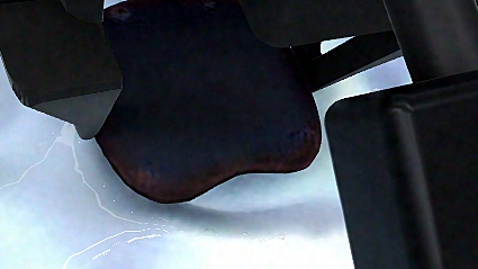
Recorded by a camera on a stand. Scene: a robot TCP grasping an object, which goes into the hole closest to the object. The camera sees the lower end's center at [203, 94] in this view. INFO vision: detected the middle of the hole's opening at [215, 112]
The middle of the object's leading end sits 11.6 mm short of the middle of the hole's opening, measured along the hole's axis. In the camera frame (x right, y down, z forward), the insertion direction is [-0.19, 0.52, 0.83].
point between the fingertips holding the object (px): [198, 99]
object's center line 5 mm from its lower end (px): [206, 85]
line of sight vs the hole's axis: 39 degrees
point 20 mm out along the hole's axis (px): [217, 72]
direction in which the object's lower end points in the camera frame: [-0.36, 0.41, 0.84]
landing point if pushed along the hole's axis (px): [202, 115]
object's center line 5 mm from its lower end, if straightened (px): [203, 83]

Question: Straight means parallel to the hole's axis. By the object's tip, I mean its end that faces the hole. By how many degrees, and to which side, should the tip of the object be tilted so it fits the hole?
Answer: 10° to the right

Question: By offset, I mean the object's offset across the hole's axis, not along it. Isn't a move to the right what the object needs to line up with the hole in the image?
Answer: Yes

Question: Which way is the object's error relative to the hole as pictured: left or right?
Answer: Left

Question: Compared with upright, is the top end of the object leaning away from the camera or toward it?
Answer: toward

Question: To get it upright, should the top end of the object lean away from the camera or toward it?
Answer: away

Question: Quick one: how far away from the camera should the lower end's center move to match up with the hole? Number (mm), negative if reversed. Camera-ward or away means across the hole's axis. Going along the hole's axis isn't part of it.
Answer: 2.2

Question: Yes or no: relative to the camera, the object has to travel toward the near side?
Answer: No
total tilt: 12 degrees
